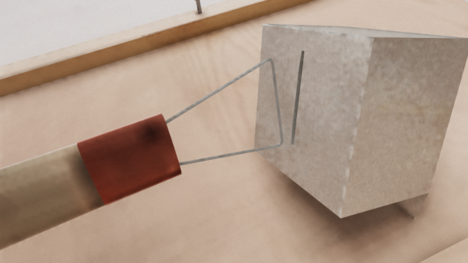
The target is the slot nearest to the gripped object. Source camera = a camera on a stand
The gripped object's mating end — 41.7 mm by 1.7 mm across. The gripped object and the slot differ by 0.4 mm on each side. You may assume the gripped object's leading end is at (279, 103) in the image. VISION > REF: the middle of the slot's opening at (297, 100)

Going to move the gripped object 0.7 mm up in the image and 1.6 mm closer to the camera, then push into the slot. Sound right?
No. Swing the gripped object's back end 14° up in the image and 6° closer to the camera, pivoting on its leading end. Roll it 3° counterclockwise, as seen from its back end. Then make that move, and push it straight in.
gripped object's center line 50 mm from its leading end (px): (167, 145)
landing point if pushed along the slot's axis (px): (294, 102)
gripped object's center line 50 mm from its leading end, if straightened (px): (162, 113)
